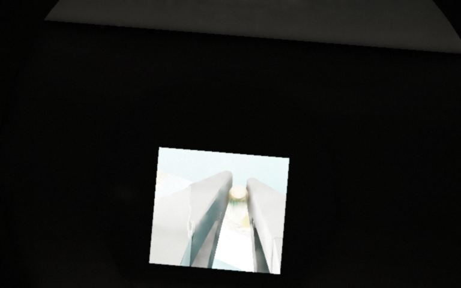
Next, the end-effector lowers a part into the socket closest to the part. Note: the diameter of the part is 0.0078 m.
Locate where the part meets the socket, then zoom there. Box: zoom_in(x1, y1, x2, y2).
zoom_in(170, 160, 270, 260)
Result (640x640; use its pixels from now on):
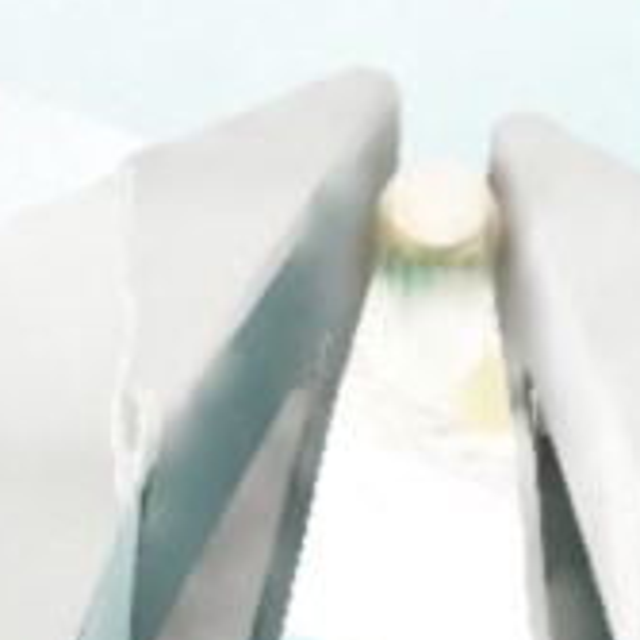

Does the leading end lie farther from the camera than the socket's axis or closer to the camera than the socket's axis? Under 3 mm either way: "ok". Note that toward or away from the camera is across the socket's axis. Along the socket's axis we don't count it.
ok

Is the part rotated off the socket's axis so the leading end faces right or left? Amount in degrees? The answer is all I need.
left, 10°

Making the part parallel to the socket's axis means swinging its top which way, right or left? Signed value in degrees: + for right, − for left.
-10

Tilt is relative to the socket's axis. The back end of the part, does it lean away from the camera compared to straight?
No

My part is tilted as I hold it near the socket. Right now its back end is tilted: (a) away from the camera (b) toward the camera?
b

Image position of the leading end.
(424, 355)

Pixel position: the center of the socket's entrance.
(500, 381)

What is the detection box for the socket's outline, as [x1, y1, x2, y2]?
[442, 329, 557, 434]

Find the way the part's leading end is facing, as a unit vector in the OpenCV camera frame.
[-0.03, 0.52, 0.86]

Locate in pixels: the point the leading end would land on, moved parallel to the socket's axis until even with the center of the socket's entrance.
(432, 378)
